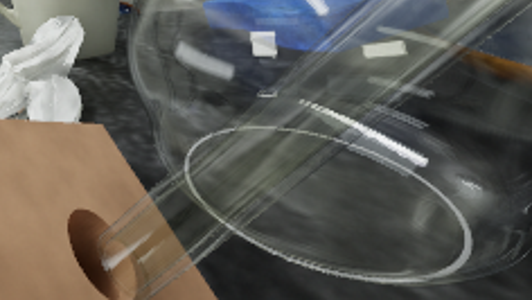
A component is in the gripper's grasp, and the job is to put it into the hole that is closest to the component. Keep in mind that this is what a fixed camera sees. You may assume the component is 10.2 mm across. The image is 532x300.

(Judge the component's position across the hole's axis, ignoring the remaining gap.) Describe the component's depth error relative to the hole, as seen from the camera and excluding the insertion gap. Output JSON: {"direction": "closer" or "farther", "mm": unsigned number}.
{"direction": "farther", "mm": 2.0}
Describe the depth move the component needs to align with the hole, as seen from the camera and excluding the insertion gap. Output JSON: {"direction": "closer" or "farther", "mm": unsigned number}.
{"direction": "closer", "mm": 2.0}
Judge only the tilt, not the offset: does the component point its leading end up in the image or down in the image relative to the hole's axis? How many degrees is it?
3 deg down
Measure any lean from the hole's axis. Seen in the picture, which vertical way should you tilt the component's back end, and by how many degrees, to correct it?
Down, 3°
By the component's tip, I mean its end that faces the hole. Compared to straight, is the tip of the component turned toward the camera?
No
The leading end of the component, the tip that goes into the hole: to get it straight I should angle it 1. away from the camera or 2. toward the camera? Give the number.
2
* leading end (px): (123, 265)
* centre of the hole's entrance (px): (102, 252)
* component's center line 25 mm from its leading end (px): (242, 166)
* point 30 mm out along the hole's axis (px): (255, 138)
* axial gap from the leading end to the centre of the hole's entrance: 0.9 mm
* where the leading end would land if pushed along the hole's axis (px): (119, 268)
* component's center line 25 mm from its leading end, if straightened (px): (251, 174)
